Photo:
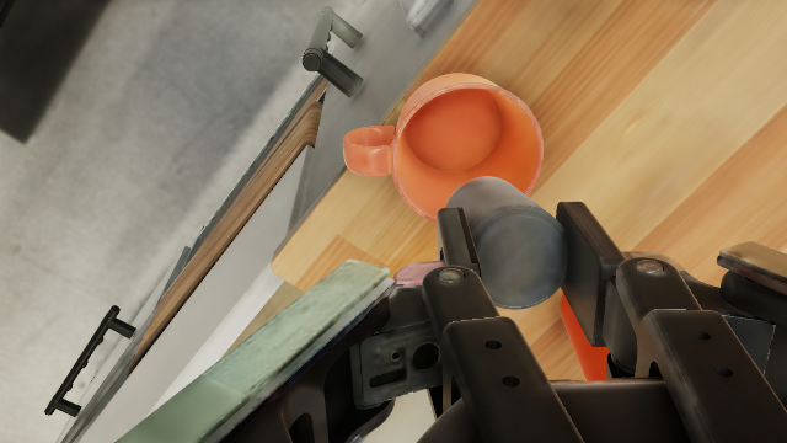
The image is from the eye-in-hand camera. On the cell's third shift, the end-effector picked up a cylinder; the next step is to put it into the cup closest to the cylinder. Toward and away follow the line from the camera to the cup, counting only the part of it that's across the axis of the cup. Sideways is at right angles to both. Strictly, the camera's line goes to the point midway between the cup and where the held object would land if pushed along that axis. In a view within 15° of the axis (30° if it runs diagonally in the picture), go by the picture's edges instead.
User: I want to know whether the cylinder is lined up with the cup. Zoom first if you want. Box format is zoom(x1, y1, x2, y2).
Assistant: zoom(290, 53, 680, 443)
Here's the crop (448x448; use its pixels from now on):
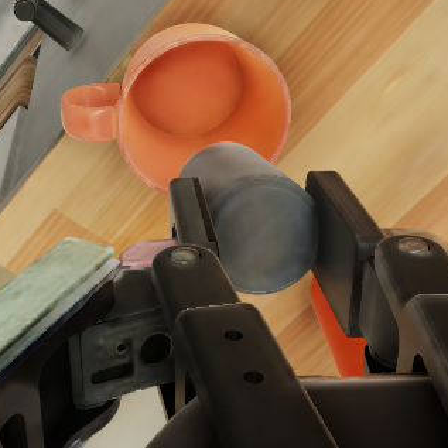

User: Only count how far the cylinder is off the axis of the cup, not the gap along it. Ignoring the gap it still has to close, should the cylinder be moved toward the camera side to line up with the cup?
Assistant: Yes

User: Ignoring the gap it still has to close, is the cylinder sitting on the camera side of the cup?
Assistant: No

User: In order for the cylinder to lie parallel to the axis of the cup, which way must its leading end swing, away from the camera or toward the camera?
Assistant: toward

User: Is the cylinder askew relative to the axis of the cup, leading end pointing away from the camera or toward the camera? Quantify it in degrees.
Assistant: 15° away

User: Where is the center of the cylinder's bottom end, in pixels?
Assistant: [224, 189]

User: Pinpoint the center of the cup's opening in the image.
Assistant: [203, 122]

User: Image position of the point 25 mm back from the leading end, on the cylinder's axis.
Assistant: [239, 208]

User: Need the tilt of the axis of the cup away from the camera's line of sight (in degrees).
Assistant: 23

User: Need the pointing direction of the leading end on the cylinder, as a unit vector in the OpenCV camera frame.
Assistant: [-0.01, -0.20, 0.98]

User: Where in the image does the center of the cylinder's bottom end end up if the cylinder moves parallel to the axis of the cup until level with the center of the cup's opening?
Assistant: [205, 142]

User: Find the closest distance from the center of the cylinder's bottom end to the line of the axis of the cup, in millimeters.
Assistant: 7.4
